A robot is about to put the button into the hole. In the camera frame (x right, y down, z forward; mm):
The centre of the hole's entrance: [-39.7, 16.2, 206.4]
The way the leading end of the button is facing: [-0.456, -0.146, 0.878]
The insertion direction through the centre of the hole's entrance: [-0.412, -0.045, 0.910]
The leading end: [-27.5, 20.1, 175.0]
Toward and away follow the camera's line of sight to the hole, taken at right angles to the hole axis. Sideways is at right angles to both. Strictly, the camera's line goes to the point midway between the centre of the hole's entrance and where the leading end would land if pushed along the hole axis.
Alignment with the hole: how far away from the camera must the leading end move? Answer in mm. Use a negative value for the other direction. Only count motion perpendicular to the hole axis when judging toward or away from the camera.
0.4

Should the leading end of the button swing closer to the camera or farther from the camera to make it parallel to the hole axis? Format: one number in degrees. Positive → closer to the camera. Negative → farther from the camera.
-6

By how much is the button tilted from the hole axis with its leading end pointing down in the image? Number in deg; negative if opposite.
-4

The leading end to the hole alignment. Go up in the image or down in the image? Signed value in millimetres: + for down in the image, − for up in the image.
-3.0
